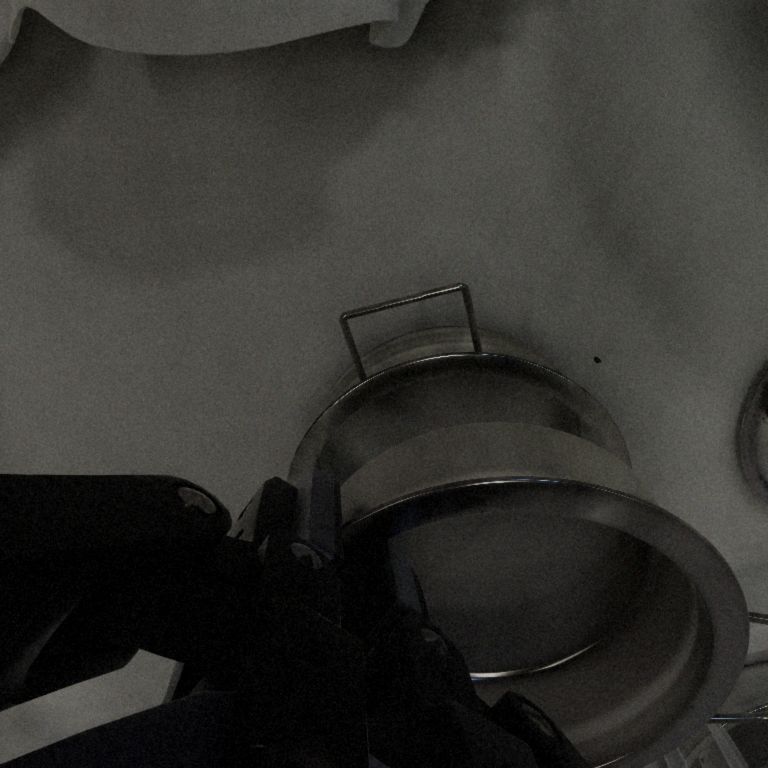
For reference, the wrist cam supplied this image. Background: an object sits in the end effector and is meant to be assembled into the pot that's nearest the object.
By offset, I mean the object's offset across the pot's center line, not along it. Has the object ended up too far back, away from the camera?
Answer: No

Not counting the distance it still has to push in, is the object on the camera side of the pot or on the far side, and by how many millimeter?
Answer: On the camera side, 4.4 mm.

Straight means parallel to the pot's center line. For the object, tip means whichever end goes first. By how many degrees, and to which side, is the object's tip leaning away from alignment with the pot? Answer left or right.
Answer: 3 degrees, right

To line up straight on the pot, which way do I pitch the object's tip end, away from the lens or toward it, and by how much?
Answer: Away from the lens, 2°

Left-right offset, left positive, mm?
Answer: -4.2 mm
